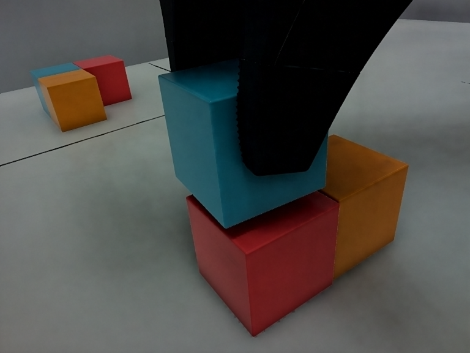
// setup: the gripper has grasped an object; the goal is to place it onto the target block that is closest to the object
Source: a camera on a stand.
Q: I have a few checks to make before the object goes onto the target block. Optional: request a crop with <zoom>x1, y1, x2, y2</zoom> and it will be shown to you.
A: <zoom>70, 0, 360, 290</zoom>
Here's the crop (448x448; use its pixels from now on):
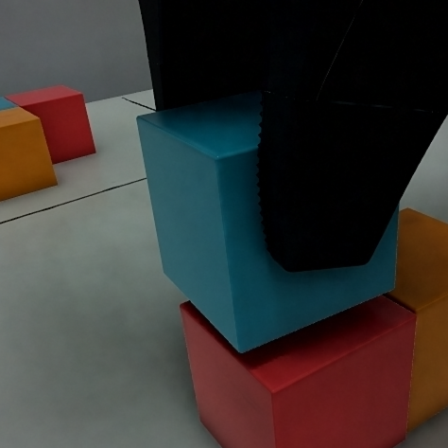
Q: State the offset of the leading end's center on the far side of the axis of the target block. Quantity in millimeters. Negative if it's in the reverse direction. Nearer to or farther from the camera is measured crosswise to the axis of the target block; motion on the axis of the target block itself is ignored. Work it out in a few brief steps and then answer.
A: Leading end at (272, 281), target block at (292, 308)
Gap along the axis ≈ 4.9 mm
Pushed straight on, it lands at (274, 298)
Its miss has a component of 11.6 px further from the camera
Scale that way ≈ 2.36 px/mm
Offset = 11.6 / 2.36 = 4.9 mm
Final answer: +4.9
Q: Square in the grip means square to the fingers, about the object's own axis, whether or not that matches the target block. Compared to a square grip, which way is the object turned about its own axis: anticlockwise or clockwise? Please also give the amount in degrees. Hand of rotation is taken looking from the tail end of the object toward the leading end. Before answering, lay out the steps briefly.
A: Across its leading end, its midline runs from (196, 309) to (340, 256)
Square in the fingers, that would run from (196, 308) to (340, 256)
So it's rolled about 1° anticlockwise
Final answer: 1° anticlockwise
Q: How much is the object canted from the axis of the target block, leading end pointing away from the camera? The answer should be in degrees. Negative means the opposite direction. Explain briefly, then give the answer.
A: If it were straight, the object would be seen about 58° from end-on
It's seen about 59° from end-on
Its tail end leans 59 - 58 = 1° further from the camera, so its leading end points nearer to the camera
Final answer: -1
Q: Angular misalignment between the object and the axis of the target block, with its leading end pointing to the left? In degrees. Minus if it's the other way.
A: 0
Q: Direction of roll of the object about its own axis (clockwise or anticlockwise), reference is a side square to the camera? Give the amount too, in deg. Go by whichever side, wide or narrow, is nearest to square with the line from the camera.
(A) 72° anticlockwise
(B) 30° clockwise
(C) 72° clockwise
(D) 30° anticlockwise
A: D
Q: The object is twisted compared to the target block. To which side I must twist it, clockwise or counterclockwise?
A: Counterclockwise
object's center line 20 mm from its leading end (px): (267, 203)
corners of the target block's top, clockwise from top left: (176, 303), (306, 250), (419, 314), (272, 394)
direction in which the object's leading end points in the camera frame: [0.08, 0.87, 0.49]
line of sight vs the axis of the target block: 55°
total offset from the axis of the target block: 6.5 mm
